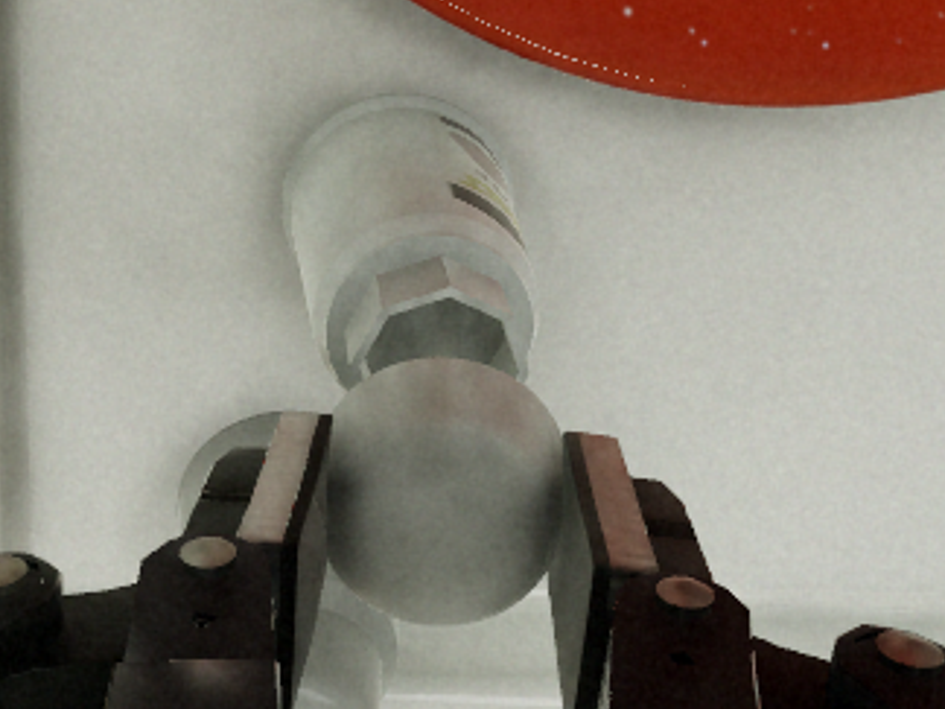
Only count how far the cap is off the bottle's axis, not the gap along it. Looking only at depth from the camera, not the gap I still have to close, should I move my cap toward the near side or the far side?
Toward the near side.
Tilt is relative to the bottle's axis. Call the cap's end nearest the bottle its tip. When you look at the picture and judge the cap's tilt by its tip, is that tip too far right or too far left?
The tip is too far right.
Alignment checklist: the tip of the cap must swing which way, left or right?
left
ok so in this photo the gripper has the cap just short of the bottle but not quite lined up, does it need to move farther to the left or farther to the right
farther to the right
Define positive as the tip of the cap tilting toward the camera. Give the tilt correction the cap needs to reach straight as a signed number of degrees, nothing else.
4
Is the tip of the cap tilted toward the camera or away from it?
away
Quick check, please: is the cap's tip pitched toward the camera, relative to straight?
No
